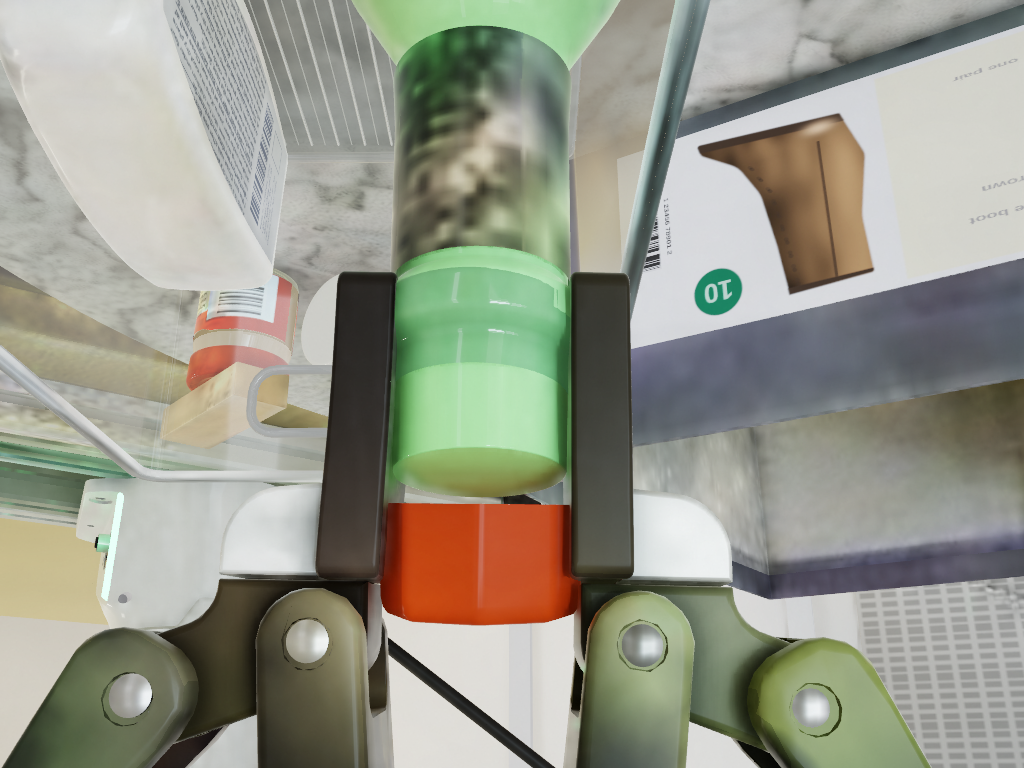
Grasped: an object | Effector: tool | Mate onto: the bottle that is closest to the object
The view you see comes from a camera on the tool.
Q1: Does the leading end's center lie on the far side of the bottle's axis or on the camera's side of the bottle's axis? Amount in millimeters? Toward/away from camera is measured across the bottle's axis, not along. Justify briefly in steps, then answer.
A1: Leading end at (481, 503), bottle at (478, 474)
Gap along the axis ≈ 3.6 mm
Pushed straight on, it lands at (481, 475)
Its miss has a component of 0.4 px away from the camera
Scale that way ≈ 2.32 px/mm
Offset = 0.4 / 2.32 = 0.2 mm
Answer: 0.2 mm to the far side

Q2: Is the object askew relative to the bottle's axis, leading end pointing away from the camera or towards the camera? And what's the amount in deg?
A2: 15 deg towards

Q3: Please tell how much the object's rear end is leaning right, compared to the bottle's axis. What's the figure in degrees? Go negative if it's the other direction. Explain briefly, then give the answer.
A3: Leading end at (481, 503)
10 mm back along its center line: (480, 585)
If it were straight, that would be at (480, 584)
The difference has a component of 0.0 px left
At about 8.29 px/mm, that's 0.0 / 8.29 = 0.0 mm
Its rear end leans asin(0.0 / 10) = 0° that way
Answer: 0
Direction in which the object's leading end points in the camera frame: [0.01, -0.99, 0.12]
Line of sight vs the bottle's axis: 73 deg
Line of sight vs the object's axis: 90 deg
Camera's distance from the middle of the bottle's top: 12.6 cm
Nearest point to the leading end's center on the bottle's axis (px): (478, 502)
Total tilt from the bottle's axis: 15 deg
